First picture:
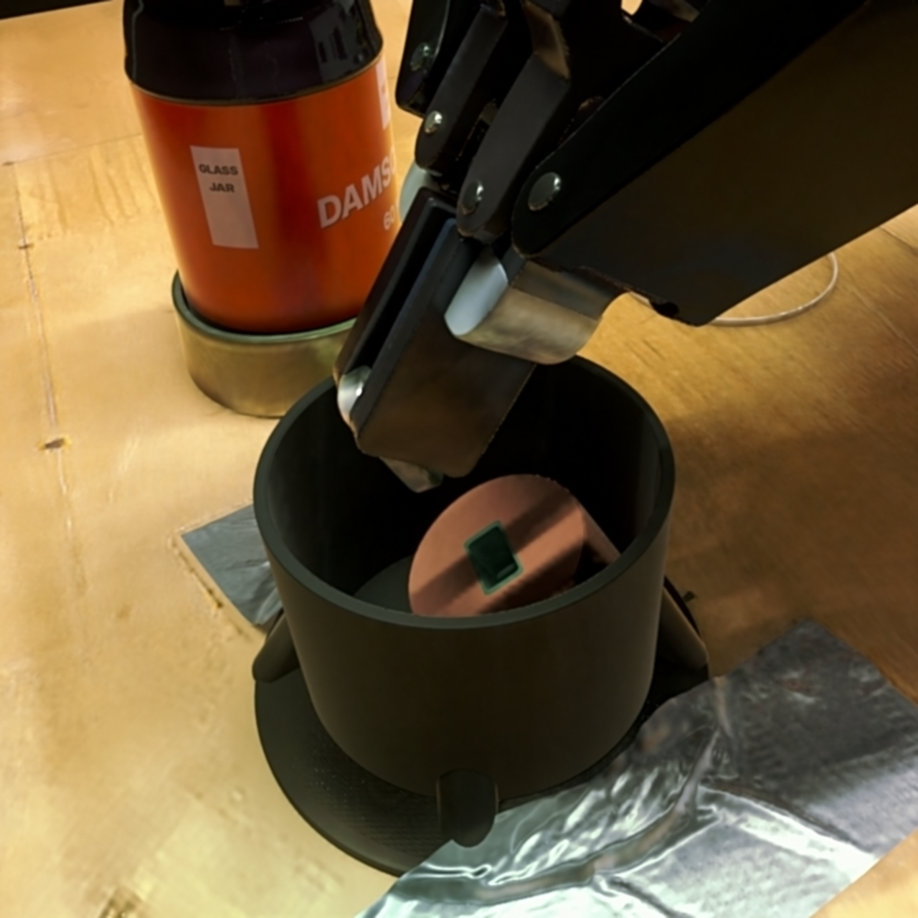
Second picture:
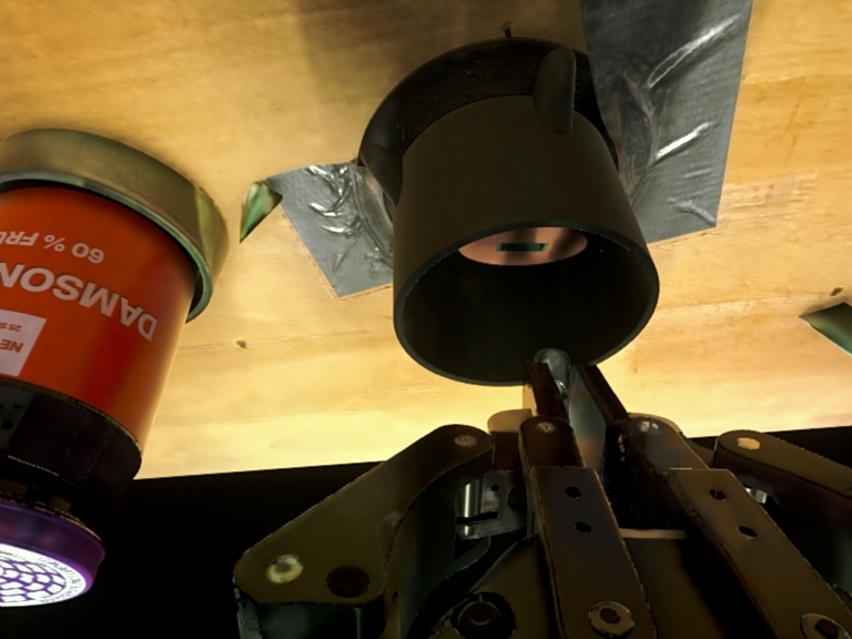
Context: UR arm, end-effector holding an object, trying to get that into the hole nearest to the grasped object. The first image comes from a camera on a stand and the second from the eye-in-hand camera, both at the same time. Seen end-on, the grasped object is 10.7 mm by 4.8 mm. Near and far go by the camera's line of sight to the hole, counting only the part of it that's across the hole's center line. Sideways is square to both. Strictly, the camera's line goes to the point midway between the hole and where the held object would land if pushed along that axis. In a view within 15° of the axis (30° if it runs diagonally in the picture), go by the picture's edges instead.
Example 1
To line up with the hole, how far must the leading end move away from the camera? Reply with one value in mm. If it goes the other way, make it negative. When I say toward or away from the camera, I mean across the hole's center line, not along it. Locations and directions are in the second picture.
+3

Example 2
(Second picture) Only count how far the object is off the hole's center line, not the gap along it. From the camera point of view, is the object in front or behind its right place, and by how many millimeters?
In front, 3 mm

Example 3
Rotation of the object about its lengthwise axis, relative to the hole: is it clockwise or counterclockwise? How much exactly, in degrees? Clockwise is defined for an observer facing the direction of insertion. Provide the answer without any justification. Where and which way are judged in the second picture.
Clockwise, 22 degrees

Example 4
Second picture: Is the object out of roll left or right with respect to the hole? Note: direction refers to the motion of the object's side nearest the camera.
Right

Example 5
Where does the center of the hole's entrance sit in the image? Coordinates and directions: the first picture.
(492, 556)

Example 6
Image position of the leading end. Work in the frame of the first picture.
(433, 474)

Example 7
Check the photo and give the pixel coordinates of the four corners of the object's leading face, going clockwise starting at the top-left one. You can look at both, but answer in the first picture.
(423, 458), (446, 450), (443, 489), (420, 497)

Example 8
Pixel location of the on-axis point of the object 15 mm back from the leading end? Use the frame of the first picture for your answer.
(386, 423)

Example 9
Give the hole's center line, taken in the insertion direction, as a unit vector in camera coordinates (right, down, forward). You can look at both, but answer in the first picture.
[0.51, 0.57, 0.65]

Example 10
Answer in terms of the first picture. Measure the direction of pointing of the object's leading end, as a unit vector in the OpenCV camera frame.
[0.50, 0.58, 0.64]

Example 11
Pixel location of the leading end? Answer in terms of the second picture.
(551, 349)

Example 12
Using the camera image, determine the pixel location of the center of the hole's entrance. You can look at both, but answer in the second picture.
(521, 247)

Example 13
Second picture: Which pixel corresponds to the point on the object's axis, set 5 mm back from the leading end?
(551, 365)

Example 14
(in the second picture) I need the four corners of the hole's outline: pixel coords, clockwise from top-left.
(502, 243), (545, 243), (541, 251), (499, 251)

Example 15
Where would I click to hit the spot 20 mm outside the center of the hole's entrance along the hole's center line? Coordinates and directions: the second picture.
(523, 307)

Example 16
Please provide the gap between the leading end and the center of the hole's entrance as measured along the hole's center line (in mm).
34 mm

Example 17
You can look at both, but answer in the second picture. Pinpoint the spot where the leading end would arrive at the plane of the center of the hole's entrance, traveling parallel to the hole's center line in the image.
(547, 242)

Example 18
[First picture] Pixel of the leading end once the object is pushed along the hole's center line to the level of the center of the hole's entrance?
(523, 569)
